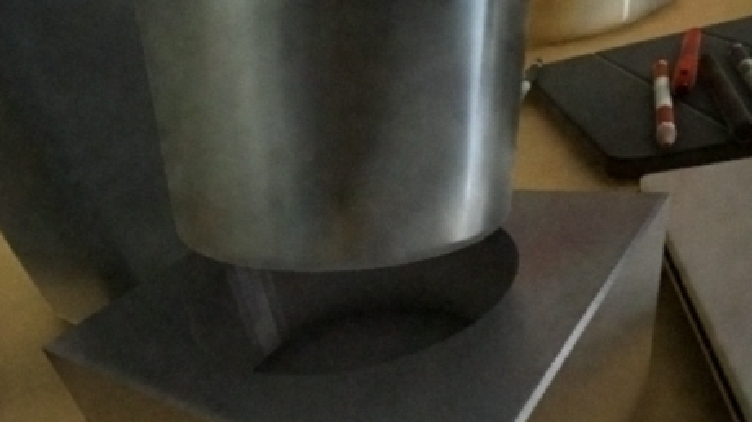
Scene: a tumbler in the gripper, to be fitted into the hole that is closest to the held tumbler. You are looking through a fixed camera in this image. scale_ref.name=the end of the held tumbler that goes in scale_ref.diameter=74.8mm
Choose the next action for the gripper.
Tilt the tumbler's tail end 9.7 degrees left and 4.9 degrees to the near side, pivoting on its bottom. Then push it straight in.
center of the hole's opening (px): (345, 273)
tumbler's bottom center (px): (339, 216)
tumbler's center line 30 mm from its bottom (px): (332, 74)
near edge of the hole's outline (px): (365, 367)
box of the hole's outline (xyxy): [191, 206, 518, 374]
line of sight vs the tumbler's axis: 74.3 degrees
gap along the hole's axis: 14.3 mm
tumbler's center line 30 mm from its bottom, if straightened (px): (309, 79)
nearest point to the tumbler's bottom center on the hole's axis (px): (332, 219)
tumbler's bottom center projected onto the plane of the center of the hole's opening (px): (351, 270)
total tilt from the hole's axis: 10.9 degrees
